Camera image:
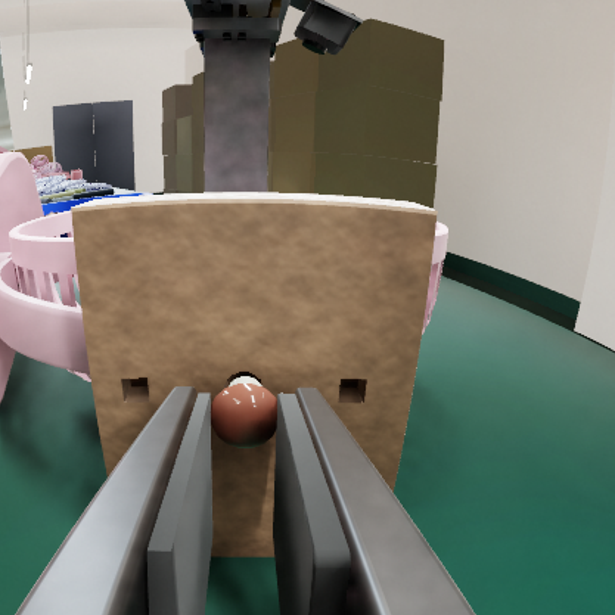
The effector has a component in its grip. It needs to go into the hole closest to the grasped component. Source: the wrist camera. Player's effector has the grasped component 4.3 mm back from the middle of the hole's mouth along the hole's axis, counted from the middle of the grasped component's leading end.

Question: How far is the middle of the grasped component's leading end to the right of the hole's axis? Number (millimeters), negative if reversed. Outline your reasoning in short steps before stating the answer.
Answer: Leading end at [245, 392], hole at [243, 389]
Gap along the axis ≈ 4.3 mm
Pushed straight in, it lands at [245, 382]
Its miss has a component of 1.5 px right
Scale that way ≈ 5.07 px/mm
Offset = 1.5 / 5.07 = 0.3 mm
Answer: 0.3
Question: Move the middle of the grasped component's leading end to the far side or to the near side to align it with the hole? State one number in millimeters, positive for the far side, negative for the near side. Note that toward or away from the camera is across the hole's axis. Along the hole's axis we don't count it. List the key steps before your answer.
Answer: Leading end at [245, 392], hole at [243, 389]
Gap along the axis ≈ 4.3 mm
Pushed straight in, it lands at [245, 382]
Its miss has a component of 6.9 px to the near side
Scale that way ≈ 4.55 px/mm
Offset = 6.9 / 4.55 = 1.5 mm
Answer: 1.5
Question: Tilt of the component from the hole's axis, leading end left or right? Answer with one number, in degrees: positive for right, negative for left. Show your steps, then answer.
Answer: Leading end at [245, 392]
10 mm back along its center line: [245, 418]
If it were straight, that would be at [245, 418]
The difference has a component of 0.2 px right
At about 5.8 px/mm, that's 0.2 / 5.8 = 0.0 mm
Its back end leans asin(0.0 / 10) = 0° that way
Answer: 0
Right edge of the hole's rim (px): [263, 390]
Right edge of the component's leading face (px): [263, 392]
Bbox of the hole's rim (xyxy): [224, 372, 263, 406]
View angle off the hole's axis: 26°
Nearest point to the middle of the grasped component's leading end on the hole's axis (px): [243, 399]
